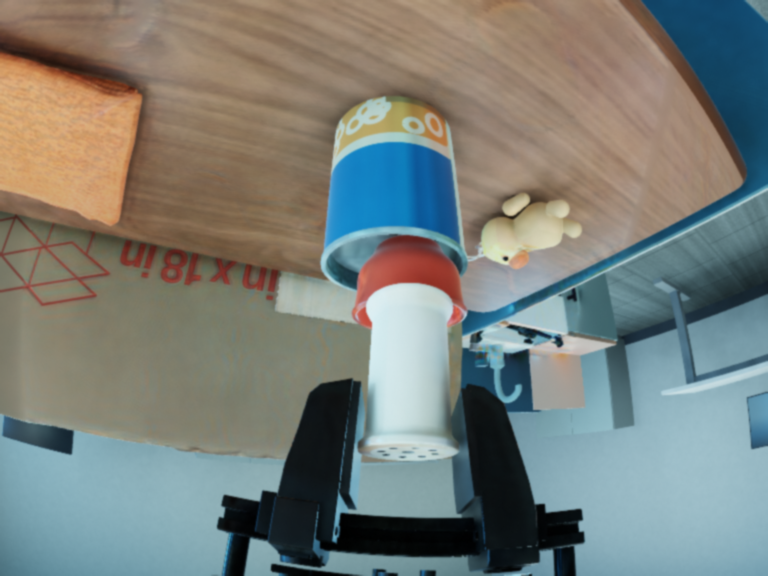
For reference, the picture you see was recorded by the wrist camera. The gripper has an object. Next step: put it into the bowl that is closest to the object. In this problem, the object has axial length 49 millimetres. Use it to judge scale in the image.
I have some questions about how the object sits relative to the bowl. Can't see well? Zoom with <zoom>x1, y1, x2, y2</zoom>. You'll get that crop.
<zoom>220, 140, 600, 520</zoom>
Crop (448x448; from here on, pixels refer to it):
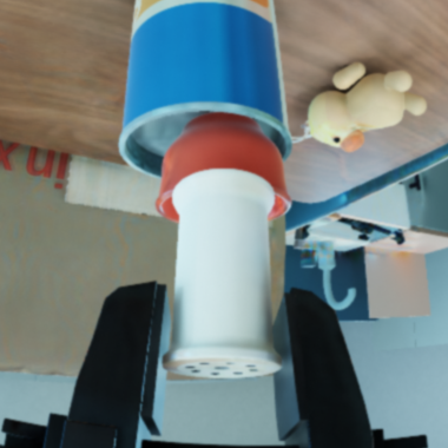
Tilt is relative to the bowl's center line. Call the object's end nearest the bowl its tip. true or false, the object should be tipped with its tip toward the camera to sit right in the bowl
true
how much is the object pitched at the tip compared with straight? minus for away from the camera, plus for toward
-12°
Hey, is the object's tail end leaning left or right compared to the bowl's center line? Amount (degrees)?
left, 1°
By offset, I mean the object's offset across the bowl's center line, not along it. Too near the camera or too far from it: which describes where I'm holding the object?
Too near the camera.
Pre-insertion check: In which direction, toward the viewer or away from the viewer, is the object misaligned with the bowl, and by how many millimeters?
Toward the viewer, 26.2 mm
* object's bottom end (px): [223, 197]
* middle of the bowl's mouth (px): [223, 209]
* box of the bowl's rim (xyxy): [161, 187, 284, 226]
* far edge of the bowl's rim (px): [223, 226]
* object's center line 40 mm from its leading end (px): [222, 334]
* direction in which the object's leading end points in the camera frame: [0.04, -0.82, 0.56]
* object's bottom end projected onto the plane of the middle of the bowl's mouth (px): [223, 181]
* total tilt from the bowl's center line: 12°
